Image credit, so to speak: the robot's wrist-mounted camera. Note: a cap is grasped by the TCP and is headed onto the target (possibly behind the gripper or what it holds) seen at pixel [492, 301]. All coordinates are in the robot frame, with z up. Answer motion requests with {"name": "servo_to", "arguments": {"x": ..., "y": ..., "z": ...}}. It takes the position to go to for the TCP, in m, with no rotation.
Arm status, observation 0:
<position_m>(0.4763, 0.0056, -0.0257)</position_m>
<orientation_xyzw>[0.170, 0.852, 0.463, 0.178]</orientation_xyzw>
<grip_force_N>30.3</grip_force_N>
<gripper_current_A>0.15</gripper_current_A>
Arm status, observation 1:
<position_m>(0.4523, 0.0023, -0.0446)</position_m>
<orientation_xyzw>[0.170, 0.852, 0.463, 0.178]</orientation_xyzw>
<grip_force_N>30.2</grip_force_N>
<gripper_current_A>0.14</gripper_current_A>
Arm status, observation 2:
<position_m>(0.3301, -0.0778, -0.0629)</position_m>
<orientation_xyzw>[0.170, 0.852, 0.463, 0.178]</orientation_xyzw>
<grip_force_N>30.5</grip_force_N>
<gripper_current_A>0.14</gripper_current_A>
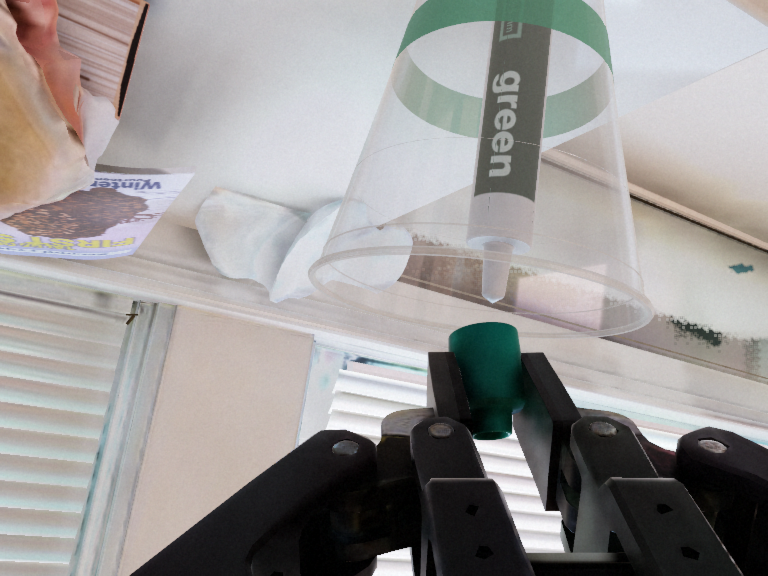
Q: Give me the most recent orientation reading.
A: [0.170, 0.852, 0.463, 0.178]
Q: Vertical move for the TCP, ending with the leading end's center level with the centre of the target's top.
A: {"name": "servo_to", "arguments": {"x": 0.3301, "y": -0.0778, "z": -0.0719}}
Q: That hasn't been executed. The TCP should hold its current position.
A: {"name": "servo_to", "arguments": {"x": 0.3301, "y": -0.0778, "z": -0.0629}}
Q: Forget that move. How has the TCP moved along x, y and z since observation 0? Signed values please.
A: (-0.1462, -0.0834, -0.0372)
